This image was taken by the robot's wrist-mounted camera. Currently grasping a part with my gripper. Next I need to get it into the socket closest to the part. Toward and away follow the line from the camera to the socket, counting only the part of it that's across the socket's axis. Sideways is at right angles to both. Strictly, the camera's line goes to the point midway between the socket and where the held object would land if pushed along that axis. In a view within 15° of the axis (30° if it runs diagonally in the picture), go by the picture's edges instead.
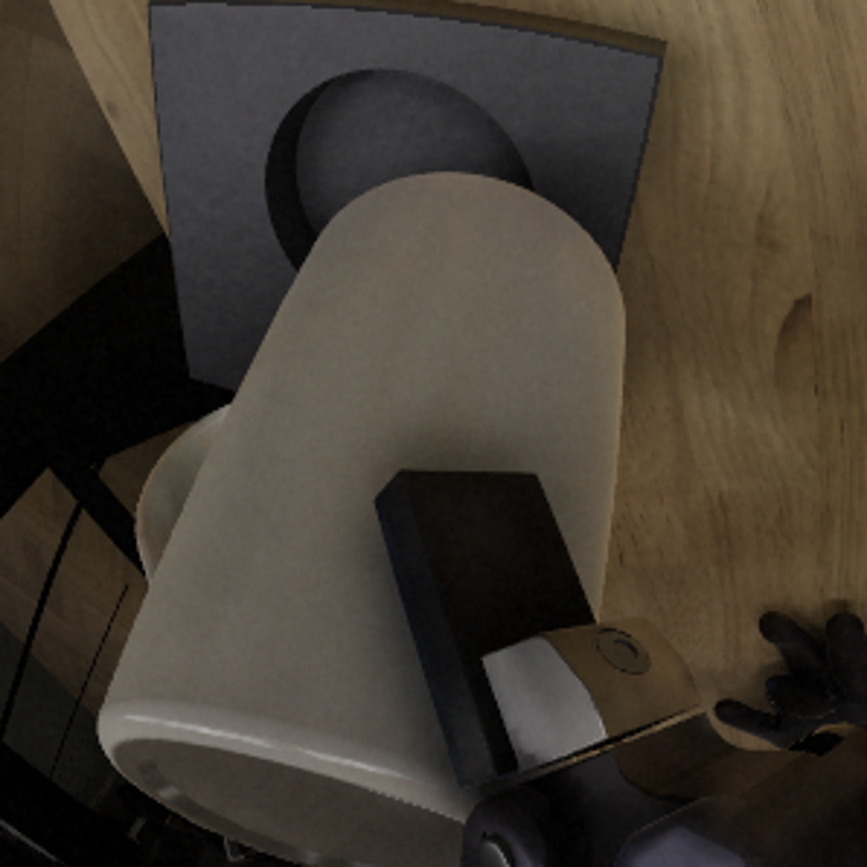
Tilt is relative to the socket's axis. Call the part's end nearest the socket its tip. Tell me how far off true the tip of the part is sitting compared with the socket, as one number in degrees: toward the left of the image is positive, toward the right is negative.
8°
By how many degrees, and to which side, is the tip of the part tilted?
8° to the left
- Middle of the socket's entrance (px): (392, 211)
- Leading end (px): (460, 322)
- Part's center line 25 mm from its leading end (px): (443, 381)
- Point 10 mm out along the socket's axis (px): (379, 223)
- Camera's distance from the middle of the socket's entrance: 21.4 cm
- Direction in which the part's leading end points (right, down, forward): [0.22, -0.68, 0.70]
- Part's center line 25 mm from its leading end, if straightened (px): (427, 375)
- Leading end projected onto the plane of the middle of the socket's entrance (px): (492, 268)
